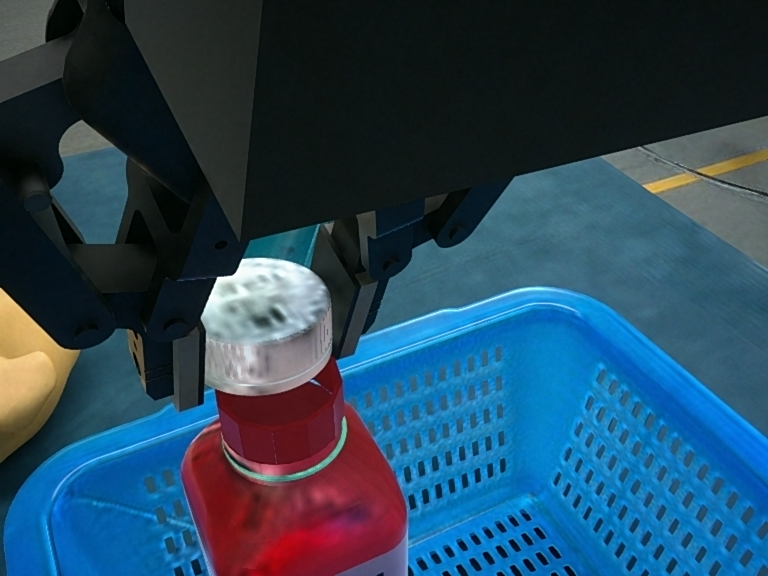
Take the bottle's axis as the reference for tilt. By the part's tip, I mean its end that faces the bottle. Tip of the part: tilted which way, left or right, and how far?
3° to the left
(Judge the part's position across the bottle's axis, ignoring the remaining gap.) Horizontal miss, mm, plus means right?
-3.7 mm
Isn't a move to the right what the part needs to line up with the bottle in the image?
Yes
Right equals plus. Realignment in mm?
3.7 mm
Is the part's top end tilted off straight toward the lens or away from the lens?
Away from the lens, 2 degrees.
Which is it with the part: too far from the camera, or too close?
Too far from the camera, 12.0 mm.
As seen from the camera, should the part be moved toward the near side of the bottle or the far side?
near
